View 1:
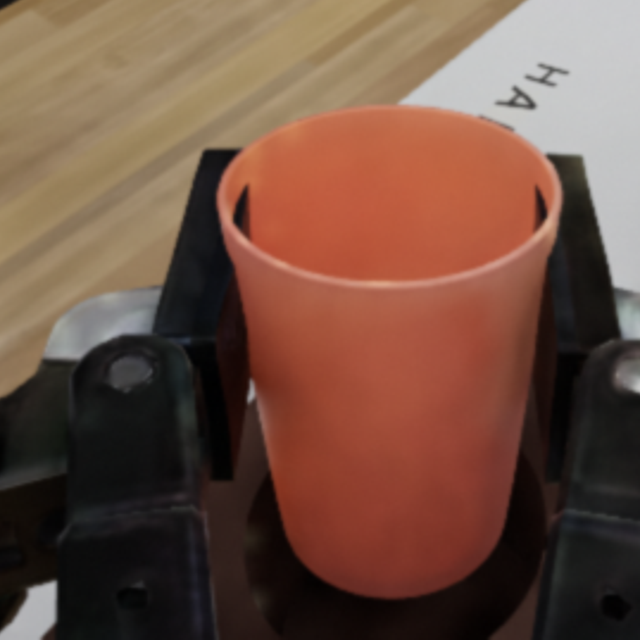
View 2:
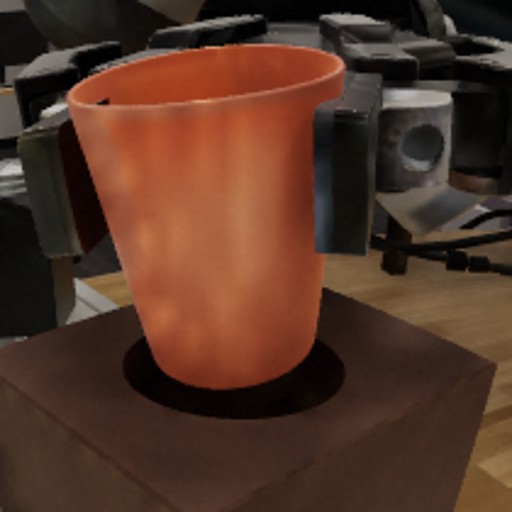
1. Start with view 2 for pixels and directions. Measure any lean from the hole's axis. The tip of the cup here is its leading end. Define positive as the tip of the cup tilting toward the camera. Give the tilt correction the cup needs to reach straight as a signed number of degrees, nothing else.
10.8

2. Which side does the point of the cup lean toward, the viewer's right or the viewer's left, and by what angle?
The viewer's right, 7.3°

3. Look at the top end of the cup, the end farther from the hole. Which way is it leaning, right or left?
Left

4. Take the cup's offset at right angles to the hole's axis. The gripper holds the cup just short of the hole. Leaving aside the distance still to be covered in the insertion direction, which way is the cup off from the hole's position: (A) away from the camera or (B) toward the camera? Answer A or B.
A
